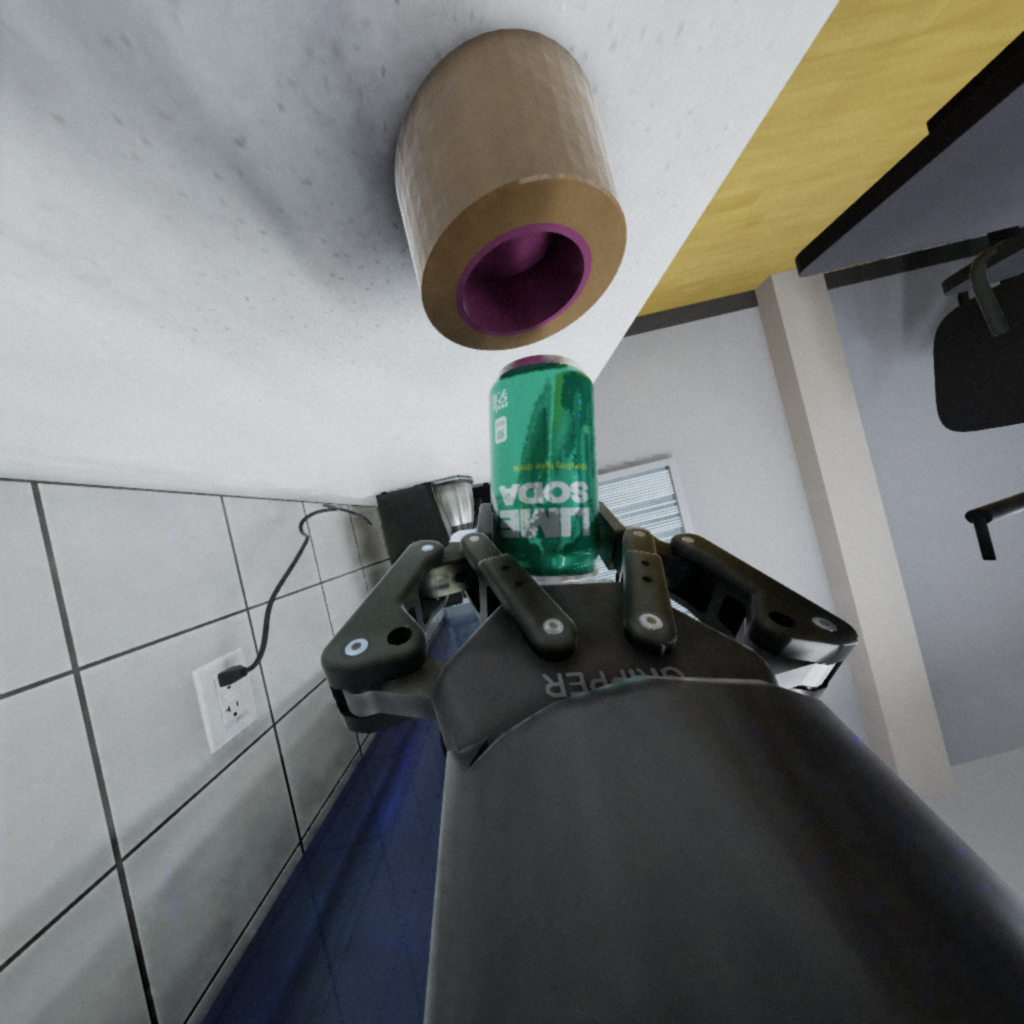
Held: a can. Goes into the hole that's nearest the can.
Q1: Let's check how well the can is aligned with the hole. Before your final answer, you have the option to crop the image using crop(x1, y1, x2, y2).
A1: crop(290, 240, 790, 740)
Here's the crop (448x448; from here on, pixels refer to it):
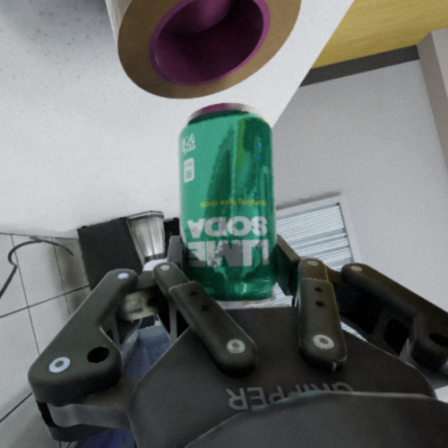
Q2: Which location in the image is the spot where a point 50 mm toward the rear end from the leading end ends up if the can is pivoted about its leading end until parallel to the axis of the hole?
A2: (242, 202)
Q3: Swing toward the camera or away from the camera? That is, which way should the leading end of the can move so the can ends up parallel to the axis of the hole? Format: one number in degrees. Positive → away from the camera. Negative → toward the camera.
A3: -3.9
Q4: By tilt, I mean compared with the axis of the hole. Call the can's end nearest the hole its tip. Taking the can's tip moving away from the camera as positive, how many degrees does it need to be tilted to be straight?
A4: -3.9°
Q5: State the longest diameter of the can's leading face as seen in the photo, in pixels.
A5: 78 px
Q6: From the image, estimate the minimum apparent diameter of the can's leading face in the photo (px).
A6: 38 px
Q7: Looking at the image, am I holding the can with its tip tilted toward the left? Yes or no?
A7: No
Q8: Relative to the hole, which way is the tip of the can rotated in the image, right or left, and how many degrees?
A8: Right, 11.3 degrees
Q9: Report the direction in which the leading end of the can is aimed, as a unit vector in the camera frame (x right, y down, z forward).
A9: [-0.03, -1.00, 0.04]
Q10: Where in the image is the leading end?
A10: (223, 123)
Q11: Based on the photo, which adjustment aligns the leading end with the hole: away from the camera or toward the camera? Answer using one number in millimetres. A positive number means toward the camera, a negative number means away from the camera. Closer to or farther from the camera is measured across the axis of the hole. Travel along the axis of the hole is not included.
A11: 21.8
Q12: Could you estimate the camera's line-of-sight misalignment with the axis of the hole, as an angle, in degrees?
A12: 54.4°
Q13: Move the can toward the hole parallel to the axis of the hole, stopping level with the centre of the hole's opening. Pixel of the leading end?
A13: (210, 72)
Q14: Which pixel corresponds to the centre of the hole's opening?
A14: (208, 46)
